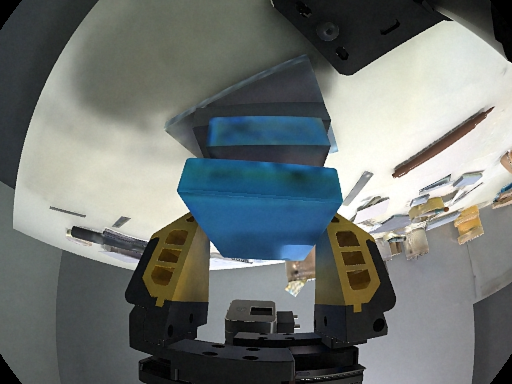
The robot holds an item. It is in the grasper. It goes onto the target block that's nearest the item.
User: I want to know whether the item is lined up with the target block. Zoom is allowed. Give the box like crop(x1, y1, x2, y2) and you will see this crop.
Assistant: crop(140, 90, 390, 340)
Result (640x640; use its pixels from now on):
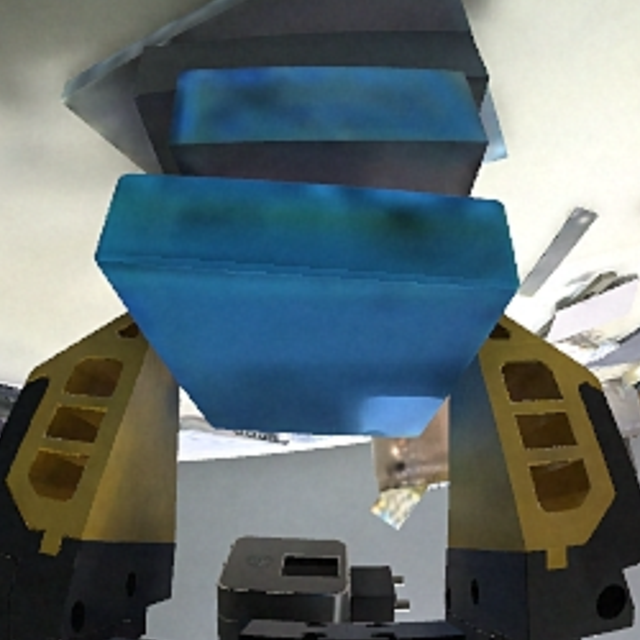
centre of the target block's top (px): x=334, y=230
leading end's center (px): x=314, y=310
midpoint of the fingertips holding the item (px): x=315, y=308
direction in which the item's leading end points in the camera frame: [0.05, -0.84, 0.54]
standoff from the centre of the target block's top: 22.2 mm
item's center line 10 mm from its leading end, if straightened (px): x=316, y=348
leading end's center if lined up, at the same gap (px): x=341, y=307
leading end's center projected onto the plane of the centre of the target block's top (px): x=309, y=232
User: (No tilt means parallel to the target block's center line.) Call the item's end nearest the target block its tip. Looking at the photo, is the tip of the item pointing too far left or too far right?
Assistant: It's pointing too far right.
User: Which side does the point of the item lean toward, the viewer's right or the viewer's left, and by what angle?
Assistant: The viewer's right, 5°
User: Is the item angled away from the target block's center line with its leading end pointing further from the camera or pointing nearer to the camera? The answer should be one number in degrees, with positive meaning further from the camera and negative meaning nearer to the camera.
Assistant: 4
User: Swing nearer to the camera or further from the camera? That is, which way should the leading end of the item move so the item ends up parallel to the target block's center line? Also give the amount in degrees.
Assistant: 4° nearer
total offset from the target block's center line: 6.7 mm
